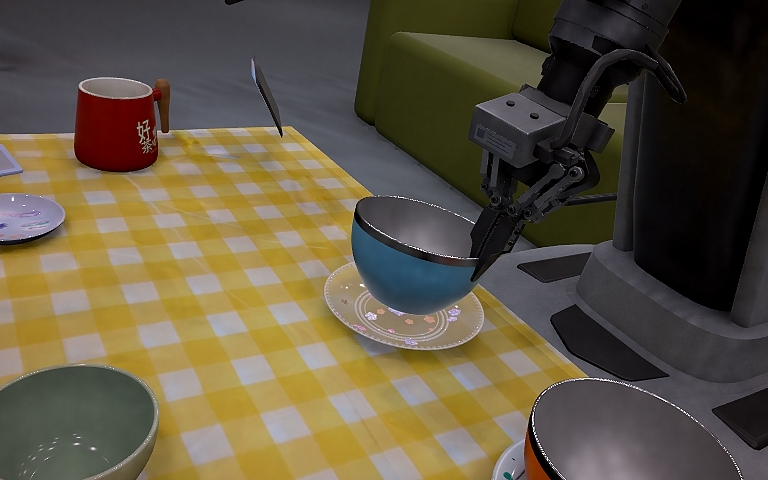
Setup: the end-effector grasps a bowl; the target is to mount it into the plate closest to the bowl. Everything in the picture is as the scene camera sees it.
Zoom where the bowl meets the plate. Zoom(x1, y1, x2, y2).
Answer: zoom(260, 150, 530, 420)
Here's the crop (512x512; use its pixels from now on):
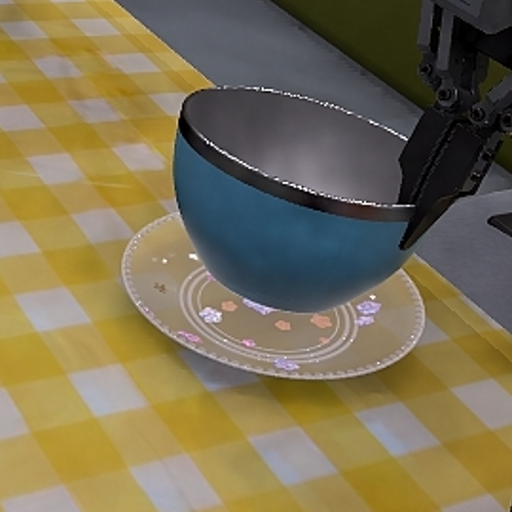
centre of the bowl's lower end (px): [272, 275]
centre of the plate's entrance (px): [274, 282]
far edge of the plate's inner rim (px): [289, 214]
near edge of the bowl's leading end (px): [265, 308]
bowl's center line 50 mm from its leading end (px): [304, 178]
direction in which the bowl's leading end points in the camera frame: [-0.27, 0.89, 0.36]
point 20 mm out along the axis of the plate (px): [282, 246]
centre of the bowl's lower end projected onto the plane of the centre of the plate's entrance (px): [269, 288]
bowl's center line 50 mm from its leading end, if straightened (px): [293, 180]
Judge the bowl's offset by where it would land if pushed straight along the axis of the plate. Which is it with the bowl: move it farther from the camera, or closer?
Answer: Move it farther from the camera, 6 mm.
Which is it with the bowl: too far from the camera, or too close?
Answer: Too close to the camera, 6 mm.
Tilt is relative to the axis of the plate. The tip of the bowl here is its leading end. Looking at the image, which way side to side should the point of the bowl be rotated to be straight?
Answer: Right
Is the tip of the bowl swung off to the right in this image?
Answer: No.
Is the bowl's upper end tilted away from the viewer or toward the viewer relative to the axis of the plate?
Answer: away
